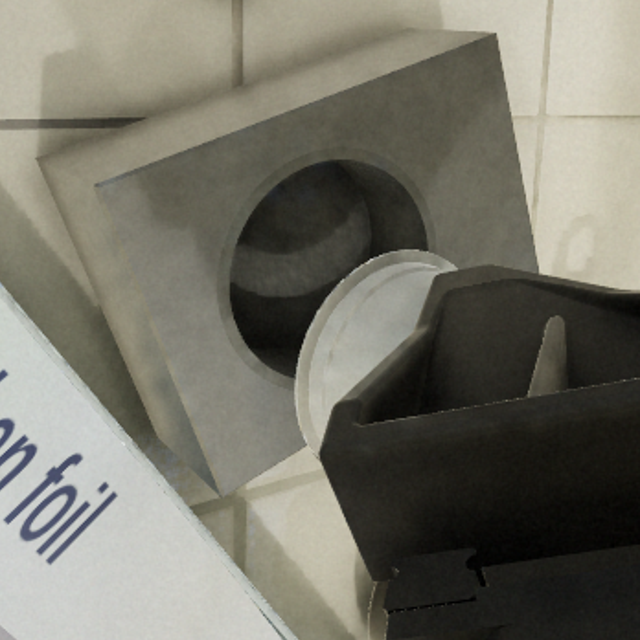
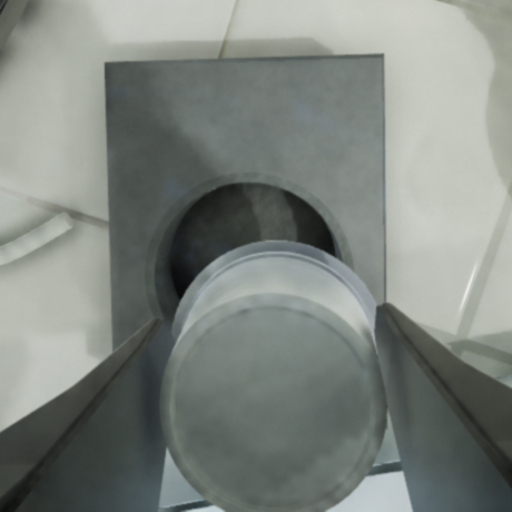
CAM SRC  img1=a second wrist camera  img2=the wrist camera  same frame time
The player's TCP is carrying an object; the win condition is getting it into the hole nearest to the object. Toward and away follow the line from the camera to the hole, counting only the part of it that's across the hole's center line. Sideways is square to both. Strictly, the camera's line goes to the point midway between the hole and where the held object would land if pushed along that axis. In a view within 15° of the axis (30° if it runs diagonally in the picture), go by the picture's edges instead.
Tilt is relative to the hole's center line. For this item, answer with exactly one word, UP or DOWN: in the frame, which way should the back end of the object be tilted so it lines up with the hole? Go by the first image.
DOWN

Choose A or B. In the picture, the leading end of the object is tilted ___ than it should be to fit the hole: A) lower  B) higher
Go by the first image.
A

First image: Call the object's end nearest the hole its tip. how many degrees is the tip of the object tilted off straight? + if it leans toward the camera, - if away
+2°

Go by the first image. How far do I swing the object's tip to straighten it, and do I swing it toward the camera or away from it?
2°, away from the camera

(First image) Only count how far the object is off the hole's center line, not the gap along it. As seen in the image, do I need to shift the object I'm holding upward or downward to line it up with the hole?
upward

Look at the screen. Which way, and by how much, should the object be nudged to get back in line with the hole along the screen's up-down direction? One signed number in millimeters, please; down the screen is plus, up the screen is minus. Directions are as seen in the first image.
-13.5 mm
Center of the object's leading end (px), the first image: (396, 366)
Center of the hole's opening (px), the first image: (336, 272)
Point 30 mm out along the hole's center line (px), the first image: (407, 303)
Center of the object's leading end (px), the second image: (277, 348)
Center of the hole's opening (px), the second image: (248, 277)
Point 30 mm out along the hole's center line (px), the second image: (242, 299)
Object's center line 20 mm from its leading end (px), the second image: (274, 369)
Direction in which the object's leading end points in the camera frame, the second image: [0.09, 0.03, 1.00]
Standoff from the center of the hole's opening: 36.9 mm
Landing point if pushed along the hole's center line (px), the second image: (277, 312)
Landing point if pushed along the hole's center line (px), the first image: (310, 321)

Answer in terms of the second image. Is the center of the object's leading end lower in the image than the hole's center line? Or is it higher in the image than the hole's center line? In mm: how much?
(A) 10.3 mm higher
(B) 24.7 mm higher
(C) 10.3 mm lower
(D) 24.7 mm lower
C

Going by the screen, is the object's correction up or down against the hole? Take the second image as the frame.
The correction is up on the screen.
